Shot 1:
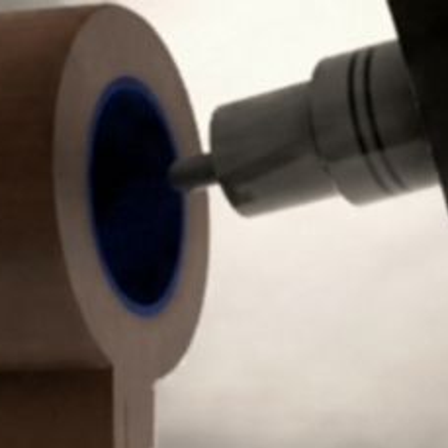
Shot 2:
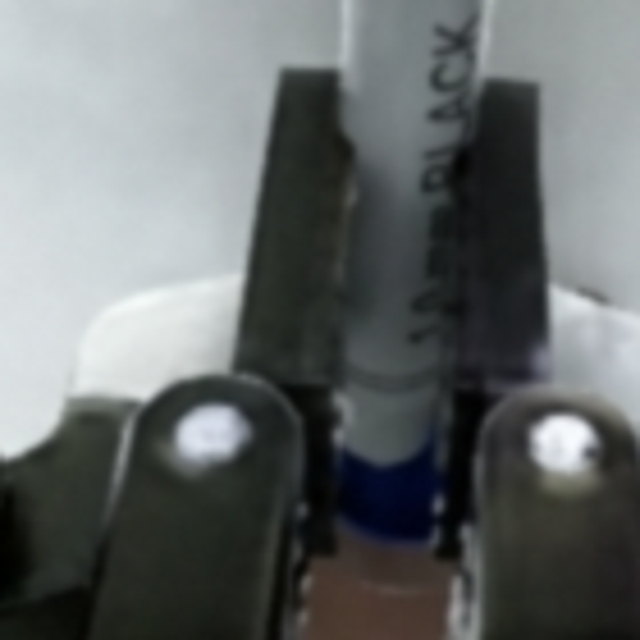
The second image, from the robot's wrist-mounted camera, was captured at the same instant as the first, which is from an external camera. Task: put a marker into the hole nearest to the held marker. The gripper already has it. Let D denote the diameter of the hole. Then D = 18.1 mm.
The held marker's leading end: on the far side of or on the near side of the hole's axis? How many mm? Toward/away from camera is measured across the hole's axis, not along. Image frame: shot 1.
far side, 3 mm
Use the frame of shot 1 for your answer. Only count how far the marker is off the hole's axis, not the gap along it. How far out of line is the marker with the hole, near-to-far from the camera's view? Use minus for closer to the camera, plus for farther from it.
+3 mm
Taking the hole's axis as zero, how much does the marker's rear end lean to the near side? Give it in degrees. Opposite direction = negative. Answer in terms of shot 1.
3
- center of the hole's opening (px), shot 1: (138, 198)
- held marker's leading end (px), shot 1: (169, 180)
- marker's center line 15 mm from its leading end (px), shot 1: (324, 138)
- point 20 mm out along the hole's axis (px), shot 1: (359, 185)
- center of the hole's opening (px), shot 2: (409, 475)
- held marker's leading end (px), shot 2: (381, 462)
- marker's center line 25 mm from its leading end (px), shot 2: (393, 307)
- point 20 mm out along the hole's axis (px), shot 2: (424, 330)
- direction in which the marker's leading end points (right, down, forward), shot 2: [-0.10, 0.70, 0.70]
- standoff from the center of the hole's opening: 2 mm
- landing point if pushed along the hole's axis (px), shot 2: (380, 474)
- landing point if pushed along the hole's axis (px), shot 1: (149, 181)
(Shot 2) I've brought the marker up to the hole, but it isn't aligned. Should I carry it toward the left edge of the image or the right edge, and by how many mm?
The right edge, 3 mm
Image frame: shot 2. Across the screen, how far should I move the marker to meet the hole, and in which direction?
3 mm to the right
